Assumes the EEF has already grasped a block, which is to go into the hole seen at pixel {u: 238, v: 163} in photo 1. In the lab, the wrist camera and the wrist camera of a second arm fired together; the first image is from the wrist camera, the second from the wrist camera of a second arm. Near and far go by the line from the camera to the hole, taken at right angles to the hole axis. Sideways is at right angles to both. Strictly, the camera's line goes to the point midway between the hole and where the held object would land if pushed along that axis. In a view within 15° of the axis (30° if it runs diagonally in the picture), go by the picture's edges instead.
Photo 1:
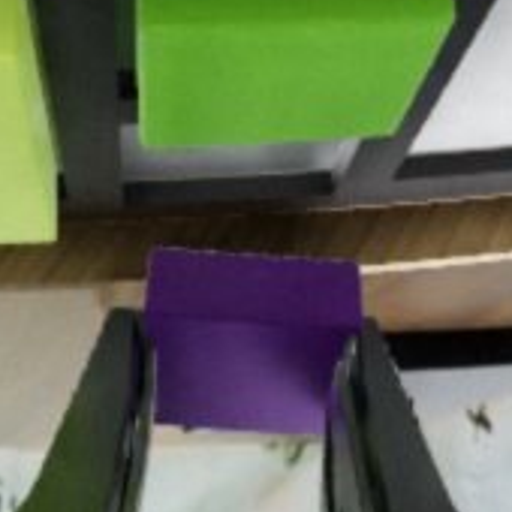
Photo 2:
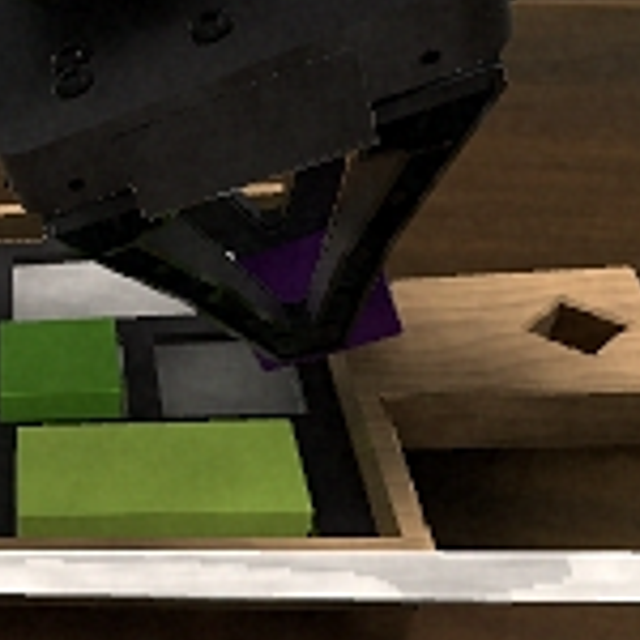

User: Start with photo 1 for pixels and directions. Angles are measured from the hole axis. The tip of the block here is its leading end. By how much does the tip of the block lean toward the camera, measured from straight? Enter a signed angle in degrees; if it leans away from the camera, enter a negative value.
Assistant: -24.5°
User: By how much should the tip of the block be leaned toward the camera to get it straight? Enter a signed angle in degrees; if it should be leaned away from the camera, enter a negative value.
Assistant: 24.5°
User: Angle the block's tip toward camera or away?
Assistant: toward
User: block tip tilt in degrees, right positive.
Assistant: 5.2
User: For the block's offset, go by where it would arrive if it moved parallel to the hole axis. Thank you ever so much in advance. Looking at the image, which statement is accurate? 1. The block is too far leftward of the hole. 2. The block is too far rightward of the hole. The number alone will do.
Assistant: 1
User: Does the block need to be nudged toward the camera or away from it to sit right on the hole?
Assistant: Toward it
